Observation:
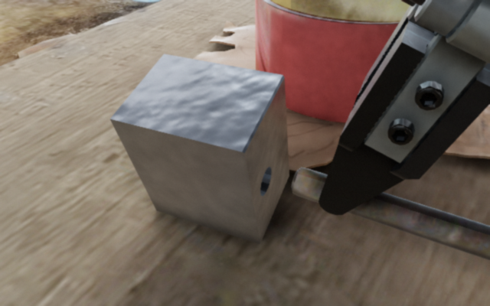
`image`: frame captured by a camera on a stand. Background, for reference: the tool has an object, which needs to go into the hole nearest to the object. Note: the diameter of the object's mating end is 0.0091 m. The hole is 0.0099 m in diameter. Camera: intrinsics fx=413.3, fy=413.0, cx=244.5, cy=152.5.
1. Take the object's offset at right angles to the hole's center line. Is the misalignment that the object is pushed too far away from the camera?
No
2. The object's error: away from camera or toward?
Toward the camera.
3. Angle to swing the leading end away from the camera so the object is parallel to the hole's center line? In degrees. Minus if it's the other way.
3
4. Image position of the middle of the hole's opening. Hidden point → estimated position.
(266, 181)
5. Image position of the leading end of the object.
(294, 179)
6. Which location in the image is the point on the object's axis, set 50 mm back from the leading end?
(462, 234)
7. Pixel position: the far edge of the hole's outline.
(269, 182)
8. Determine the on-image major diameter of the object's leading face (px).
28 px
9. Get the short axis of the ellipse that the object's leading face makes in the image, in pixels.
4 px
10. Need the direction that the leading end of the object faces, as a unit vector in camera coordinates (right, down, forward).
[-0.91, -0.29, 0.28]
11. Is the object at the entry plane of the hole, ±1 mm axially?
No
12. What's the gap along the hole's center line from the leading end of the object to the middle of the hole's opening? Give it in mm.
9 mm
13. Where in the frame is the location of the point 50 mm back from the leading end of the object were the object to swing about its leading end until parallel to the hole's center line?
(467, 224)
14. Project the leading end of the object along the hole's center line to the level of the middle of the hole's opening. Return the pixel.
(266, 172)
